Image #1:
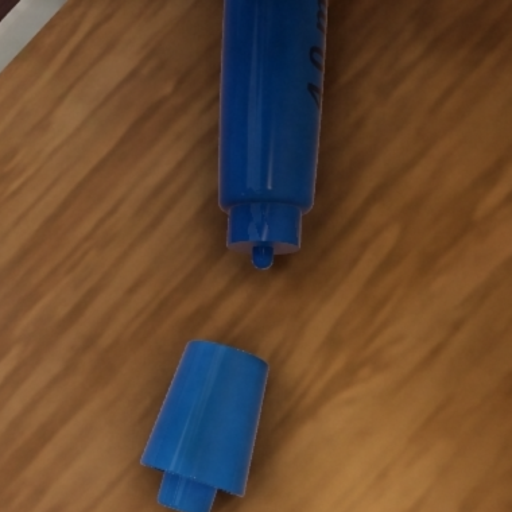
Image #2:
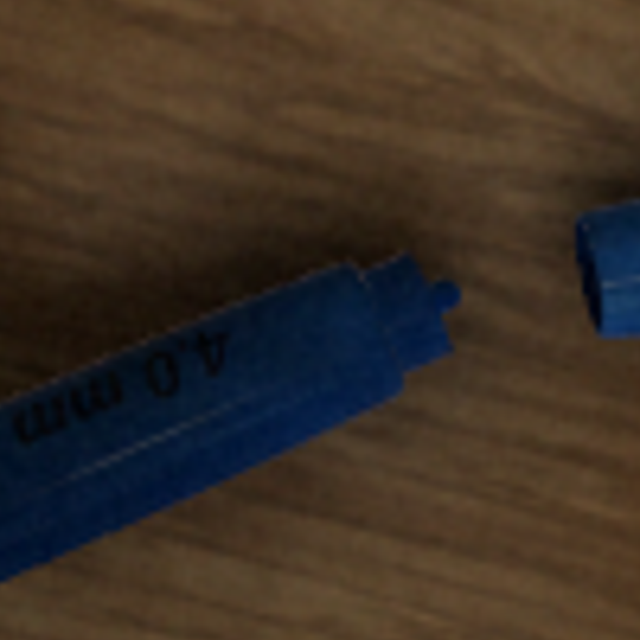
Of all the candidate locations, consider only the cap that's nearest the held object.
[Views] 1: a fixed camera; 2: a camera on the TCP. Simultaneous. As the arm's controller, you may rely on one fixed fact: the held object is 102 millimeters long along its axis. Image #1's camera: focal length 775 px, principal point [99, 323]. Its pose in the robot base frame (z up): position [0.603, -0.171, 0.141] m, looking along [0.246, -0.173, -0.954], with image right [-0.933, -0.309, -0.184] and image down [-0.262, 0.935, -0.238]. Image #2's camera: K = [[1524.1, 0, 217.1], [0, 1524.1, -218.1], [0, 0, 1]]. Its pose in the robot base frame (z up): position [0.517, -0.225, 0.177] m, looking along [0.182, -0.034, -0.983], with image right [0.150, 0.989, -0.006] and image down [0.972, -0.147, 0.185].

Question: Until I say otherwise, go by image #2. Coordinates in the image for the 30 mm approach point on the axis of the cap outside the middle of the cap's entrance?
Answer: [337, 309]

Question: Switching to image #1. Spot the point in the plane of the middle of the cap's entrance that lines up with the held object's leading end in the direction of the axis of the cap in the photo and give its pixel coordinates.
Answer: [236, 354]

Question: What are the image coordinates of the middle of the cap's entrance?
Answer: [228, 354]

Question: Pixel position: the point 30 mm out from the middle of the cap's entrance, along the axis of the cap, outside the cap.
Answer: [275, 194]

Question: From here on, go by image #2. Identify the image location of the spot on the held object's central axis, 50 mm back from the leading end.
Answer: [65, 462]

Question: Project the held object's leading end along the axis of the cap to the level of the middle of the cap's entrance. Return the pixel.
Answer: [590, 269]

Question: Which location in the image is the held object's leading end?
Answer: [459, 287]

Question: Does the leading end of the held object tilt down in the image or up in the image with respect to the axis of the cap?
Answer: Up

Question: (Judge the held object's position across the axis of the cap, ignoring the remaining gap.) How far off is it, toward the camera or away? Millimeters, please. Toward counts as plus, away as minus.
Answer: +2.2 mm

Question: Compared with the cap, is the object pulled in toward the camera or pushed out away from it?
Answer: Pulled in

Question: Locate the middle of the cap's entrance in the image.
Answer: [588, 274]

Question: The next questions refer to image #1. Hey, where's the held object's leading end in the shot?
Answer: [262, 269]

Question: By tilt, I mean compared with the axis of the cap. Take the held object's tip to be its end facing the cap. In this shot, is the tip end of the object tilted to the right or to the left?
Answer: It's tilted to the right.
